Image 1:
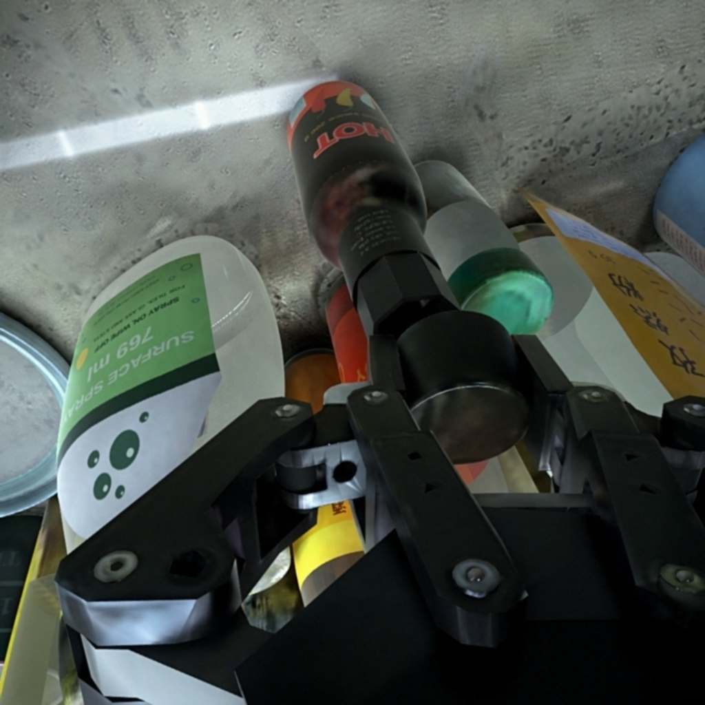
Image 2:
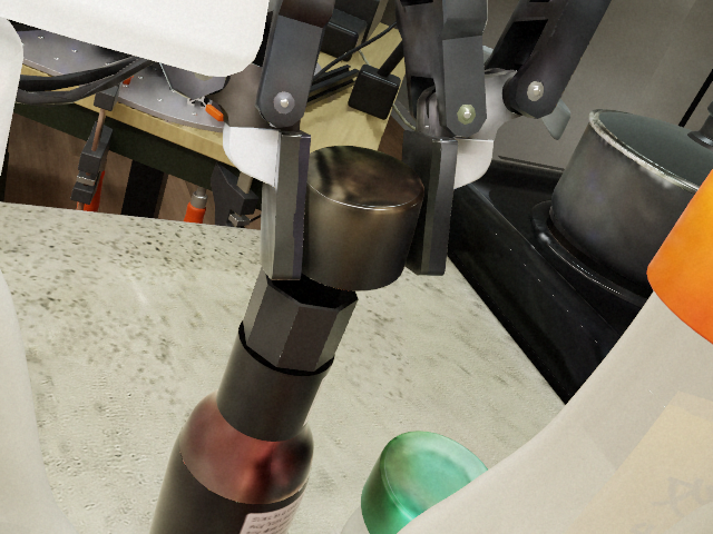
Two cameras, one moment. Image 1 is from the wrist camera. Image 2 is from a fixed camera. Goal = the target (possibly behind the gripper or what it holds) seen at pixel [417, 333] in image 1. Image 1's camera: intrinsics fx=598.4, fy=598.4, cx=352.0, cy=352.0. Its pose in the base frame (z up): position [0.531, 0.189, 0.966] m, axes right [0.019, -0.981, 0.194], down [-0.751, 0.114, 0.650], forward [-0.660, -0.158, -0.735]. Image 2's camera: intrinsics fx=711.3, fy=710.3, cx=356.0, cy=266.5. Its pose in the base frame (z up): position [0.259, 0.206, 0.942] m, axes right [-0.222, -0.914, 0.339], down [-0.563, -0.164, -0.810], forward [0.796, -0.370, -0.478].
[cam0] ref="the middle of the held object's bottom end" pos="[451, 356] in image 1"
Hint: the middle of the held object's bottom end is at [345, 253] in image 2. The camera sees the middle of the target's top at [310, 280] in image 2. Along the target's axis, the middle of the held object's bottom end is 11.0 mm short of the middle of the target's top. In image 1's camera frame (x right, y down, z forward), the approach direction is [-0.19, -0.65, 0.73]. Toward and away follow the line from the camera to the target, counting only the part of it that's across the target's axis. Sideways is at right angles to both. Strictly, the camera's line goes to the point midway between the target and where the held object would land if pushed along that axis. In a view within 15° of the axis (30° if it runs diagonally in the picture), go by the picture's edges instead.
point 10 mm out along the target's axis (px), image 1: [427, 356]
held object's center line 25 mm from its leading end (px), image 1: [465, 426]
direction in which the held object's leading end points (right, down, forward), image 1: [-0.03, -0.70, 0.72]
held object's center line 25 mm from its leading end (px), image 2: [363, 175]
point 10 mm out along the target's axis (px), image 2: [321, 251]
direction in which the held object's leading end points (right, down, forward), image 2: [-0.19, 0.80, 0.57]
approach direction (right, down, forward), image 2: [-0.34, 0.81, 0.48]
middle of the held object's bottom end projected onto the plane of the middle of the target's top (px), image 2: [332, 284]
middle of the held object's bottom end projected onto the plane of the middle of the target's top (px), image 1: [439, 331]
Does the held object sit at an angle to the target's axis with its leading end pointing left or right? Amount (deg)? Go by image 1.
right, 10°
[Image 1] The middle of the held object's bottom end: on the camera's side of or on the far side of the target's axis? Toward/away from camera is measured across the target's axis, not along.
far side
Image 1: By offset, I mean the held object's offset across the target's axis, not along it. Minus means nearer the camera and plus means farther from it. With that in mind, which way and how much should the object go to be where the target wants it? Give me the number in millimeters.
-3.0 mm
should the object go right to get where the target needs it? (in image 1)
no
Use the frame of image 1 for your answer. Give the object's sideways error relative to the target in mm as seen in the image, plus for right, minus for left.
+6.0 mm
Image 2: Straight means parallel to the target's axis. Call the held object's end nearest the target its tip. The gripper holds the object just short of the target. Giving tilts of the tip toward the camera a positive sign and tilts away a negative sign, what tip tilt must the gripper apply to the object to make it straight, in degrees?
+6°
